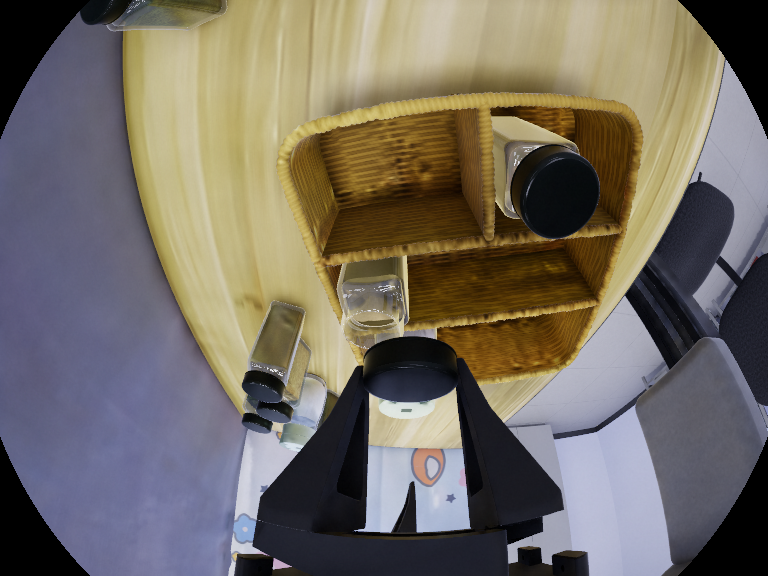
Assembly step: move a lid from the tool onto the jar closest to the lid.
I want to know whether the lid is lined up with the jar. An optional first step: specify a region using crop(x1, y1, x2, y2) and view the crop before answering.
crop(270, 180, 540, 450)
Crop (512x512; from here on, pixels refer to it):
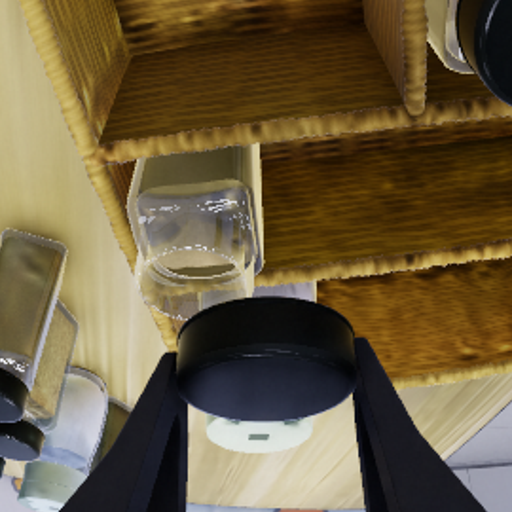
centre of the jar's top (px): x=193, y=287
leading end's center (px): x=265, y=343
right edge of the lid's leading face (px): x=352, y=343
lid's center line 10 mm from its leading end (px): x=266, y=380
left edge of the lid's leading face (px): x=176, y=340
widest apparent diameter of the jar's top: 122 px
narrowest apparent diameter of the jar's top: 78 px
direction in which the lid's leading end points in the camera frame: [0.03, -0.73, 0.68]
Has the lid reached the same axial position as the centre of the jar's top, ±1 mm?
no
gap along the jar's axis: 3.23 cm
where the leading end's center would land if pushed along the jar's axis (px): x=263, y=249
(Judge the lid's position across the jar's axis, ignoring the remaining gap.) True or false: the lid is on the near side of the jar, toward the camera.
True
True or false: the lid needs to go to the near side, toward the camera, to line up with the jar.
False
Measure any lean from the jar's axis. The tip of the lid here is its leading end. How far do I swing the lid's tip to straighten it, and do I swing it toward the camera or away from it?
6°, away from the camera
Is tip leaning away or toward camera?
toward
